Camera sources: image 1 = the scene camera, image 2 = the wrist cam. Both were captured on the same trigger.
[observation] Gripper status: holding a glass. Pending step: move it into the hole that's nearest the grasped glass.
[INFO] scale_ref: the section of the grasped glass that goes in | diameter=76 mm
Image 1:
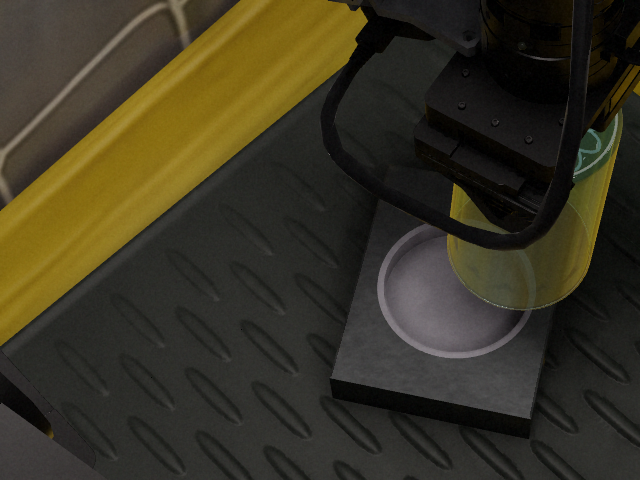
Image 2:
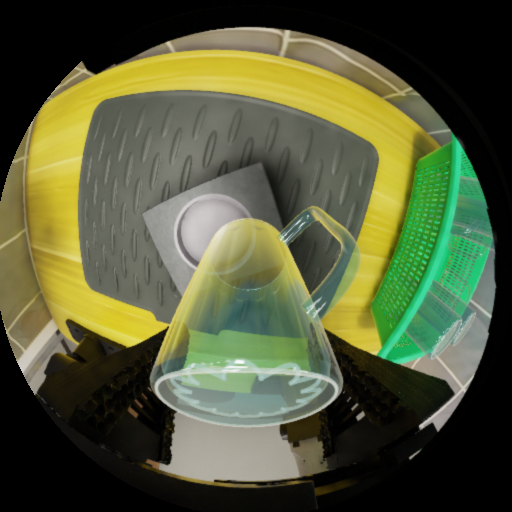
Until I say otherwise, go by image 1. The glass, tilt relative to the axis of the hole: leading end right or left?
left
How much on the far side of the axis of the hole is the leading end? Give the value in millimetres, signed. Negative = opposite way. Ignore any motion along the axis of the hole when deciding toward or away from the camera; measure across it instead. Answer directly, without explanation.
+20.7
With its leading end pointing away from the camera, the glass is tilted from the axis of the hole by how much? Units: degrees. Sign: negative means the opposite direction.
+3
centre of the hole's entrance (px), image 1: (456,286)
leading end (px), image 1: (519,244)
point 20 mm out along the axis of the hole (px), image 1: (456,268)
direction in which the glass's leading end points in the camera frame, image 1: [0.03, 0.44, 0.90]
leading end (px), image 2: (248,257)
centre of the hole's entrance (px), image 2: (213,236)
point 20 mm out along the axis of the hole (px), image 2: (209,242)
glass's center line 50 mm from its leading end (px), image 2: (247,287)
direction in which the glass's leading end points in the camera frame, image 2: [-0.03, -0.41, 0.91]
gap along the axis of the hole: 10.4 mm
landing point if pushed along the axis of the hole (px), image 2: (247,253)
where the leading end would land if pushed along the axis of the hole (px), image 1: (518,254)
